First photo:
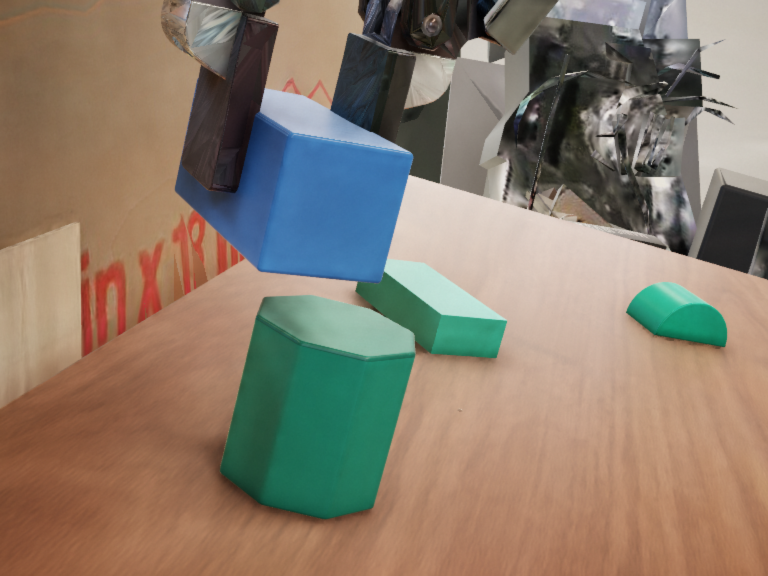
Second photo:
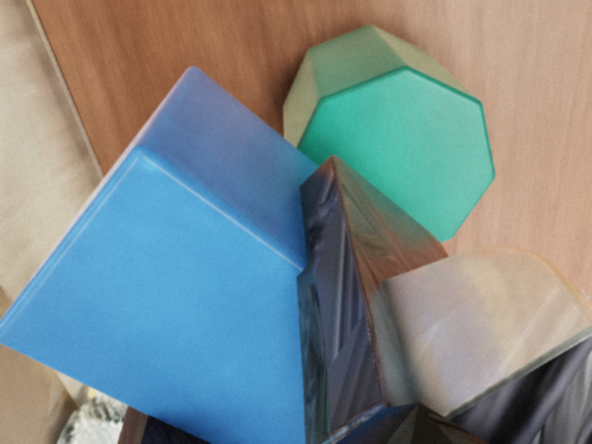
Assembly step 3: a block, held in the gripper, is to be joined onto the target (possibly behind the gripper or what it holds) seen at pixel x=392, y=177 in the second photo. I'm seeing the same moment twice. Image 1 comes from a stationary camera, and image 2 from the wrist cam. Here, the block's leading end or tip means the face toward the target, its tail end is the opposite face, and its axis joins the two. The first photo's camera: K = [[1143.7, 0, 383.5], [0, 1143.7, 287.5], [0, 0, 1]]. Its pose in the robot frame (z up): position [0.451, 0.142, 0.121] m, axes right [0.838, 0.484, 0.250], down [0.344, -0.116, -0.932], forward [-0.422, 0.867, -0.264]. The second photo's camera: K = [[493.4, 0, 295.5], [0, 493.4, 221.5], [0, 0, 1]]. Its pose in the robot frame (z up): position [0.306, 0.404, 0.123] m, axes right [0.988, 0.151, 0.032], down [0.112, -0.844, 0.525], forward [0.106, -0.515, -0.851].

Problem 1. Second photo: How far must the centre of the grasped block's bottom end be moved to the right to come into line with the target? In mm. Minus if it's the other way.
20.2

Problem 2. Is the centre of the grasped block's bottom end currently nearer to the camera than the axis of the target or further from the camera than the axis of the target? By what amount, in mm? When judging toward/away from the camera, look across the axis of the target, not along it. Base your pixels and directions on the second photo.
Further, 0.2 mm
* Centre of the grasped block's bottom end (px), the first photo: (270,235)
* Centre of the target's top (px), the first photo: (338,323)
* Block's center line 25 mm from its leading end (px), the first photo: (294,129)
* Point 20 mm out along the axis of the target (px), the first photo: (359,242)
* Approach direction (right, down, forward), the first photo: [-0.25, 0.93, 0.26]
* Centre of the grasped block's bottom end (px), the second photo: (290,250)
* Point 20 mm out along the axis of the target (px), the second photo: (418,236)
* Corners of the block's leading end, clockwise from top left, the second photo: (193,60), (472,290), (355,377), (82,205)
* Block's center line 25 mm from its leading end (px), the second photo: (293,368)
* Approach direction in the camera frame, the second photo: [-0.03, -0.52, 0.85]
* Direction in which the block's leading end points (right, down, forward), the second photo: [-0.02, -0.52, 0.85]
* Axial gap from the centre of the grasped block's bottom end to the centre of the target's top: 16.0 mm
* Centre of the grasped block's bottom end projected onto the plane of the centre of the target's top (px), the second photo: (288,203)
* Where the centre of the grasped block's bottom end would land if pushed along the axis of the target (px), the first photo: (254,300)

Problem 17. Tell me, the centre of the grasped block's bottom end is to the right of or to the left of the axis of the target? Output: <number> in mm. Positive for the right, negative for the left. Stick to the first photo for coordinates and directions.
-20.0

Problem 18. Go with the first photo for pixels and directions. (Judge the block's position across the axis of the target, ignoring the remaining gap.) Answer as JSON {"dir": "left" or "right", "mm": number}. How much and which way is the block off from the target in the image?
{"dir": "left", "mm": 20.0}
